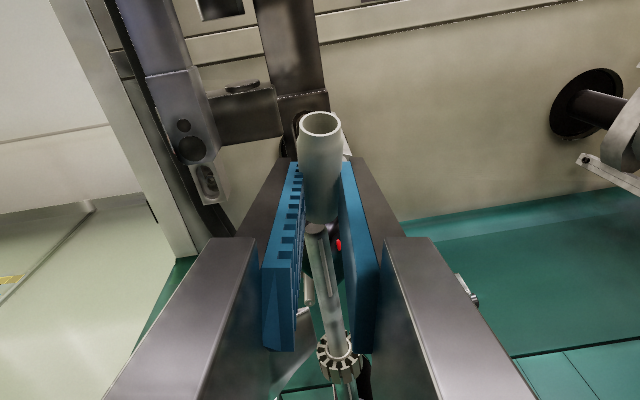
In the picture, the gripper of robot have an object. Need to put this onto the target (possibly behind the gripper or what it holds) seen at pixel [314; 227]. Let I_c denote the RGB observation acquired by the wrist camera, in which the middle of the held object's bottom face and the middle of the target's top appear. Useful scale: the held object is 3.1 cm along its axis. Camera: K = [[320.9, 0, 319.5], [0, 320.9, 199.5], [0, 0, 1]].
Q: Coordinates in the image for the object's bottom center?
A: (320, 210)
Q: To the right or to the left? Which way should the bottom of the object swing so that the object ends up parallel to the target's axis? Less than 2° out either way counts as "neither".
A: right
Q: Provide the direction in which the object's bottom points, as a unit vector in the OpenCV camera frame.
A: [0.00, 0.65, 0.76]
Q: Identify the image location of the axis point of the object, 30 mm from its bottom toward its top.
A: (319, 125)
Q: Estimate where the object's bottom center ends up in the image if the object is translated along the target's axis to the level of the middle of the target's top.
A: (323, 225)
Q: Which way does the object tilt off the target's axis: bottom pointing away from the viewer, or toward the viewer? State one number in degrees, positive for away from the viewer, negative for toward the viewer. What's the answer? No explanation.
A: 19.6
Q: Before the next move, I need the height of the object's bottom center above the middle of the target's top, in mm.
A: 5.6 mm
